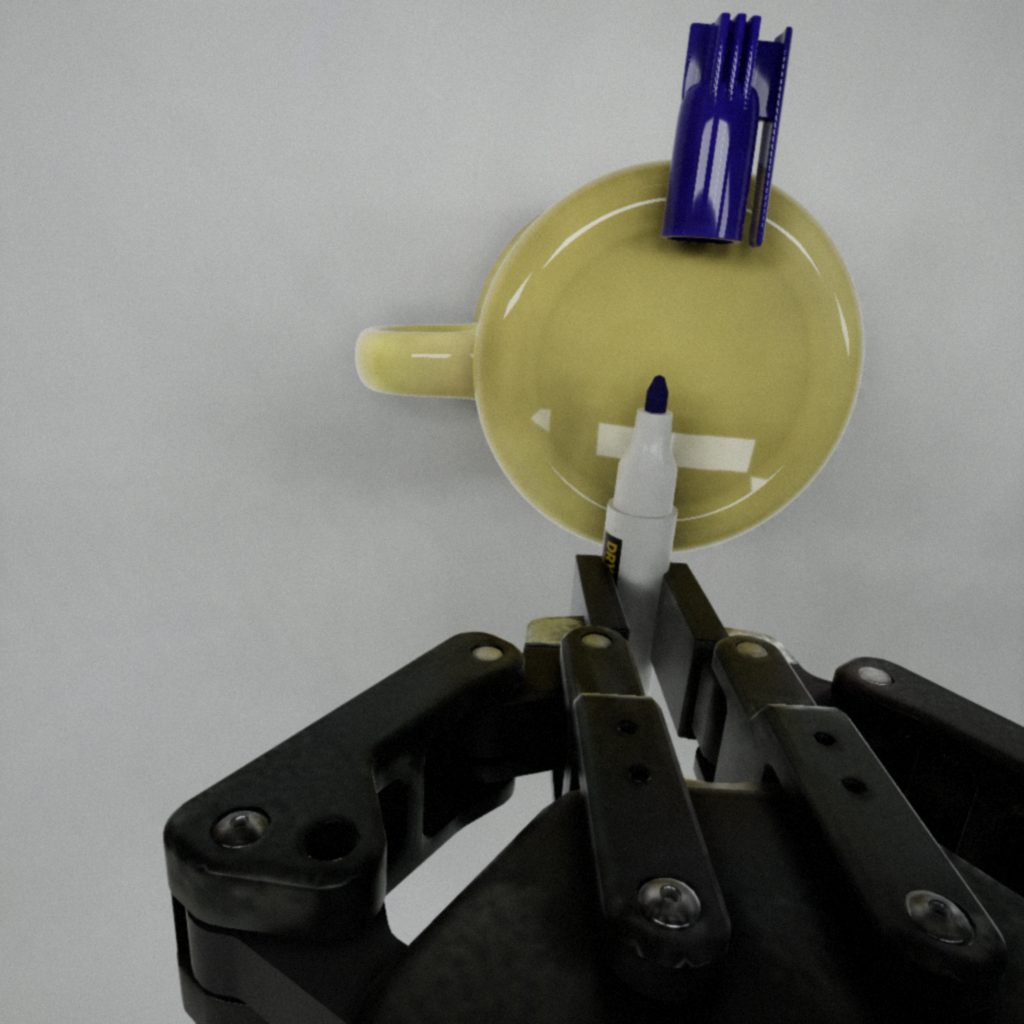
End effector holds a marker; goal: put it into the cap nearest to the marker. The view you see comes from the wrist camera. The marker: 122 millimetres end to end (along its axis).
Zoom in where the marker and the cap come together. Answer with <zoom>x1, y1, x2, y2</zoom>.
<zoom>430, 160, 850, 580</zoom>
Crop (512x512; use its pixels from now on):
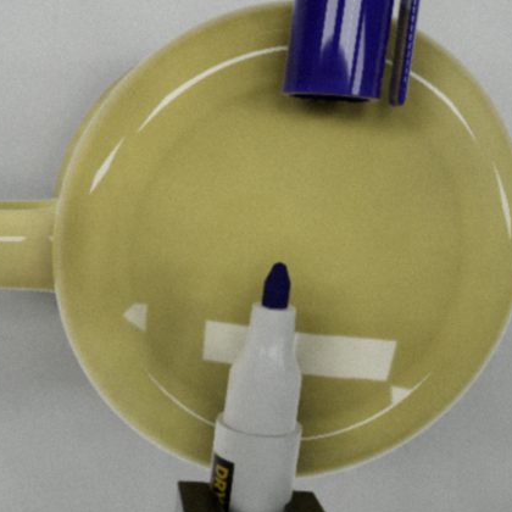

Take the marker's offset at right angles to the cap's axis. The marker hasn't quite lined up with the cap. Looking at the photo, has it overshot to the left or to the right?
It has overshot to the left.

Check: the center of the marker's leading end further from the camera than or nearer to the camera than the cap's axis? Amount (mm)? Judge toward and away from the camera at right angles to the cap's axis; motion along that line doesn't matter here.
Hard to tell from this view: probably between 11.0 mm nearer and 0.0 mm. I'd look again from closer, or from another side.
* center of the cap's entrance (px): (329, 97)
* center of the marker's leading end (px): (280, 261)
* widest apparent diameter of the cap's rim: 82 px
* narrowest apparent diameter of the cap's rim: 6 px
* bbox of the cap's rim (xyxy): [288, 93, 370, 101]
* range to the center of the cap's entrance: 16.3 cm
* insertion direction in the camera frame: [0.08, -0.95, -0.29]
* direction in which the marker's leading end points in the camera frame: [0.07, -0.94, -0.34]
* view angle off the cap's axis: 86°
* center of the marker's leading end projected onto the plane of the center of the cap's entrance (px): (303, 92)
